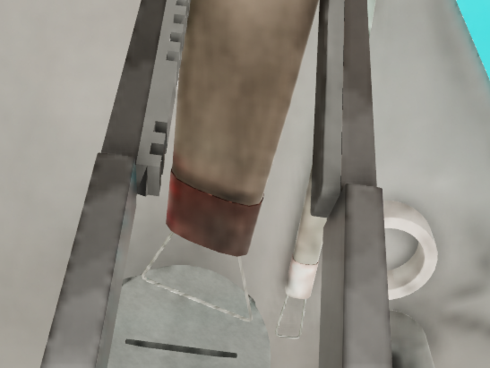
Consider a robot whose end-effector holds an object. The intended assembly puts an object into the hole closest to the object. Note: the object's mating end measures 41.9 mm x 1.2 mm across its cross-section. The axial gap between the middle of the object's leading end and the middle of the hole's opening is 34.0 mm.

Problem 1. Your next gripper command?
Twist the object 15° counterclockwise, as seen from its tail end. Move the object 2 mm left and 4 mm closer to the camera. Then guide it straight in.
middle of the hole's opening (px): (181, 348)
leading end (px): (195, 300)
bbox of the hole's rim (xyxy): [125, 339, 237, 357]
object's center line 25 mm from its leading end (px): (201, 267)
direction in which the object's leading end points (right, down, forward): [-0.12, 0.68, 0.72]
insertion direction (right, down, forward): [-0.12, 0.69, 0.72]
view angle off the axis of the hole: 21°
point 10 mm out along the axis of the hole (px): (183, 338)
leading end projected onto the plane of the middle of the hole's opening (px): (188, 338)
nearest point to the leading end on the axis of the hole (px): (188, 310)
